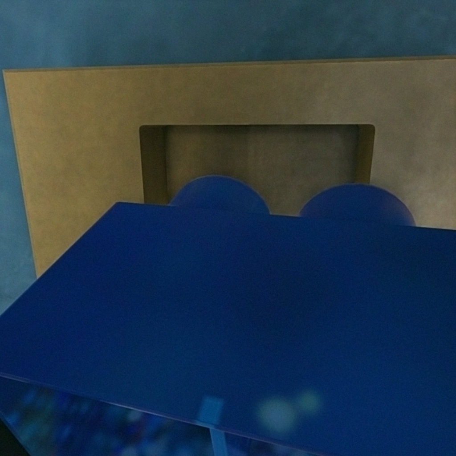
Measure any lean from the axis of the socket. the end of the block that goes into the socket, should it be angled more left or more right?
left
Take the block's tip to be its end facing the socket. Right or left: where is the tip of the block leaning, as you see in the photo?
right
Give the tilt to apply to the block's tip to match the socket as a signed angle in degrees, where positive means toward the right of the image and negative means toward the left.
-4°
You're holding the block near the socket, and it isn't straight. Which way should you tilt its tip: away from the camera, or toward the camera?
away
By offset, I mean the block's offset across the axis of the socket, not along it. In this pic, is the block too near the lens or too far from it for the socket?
Too far
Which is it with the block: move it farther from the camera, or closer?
Move it closer to the camera, 3.7 mm.
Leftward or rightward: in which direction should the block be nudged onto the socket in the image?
Leftward
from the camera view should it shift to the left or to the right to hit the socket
to the left
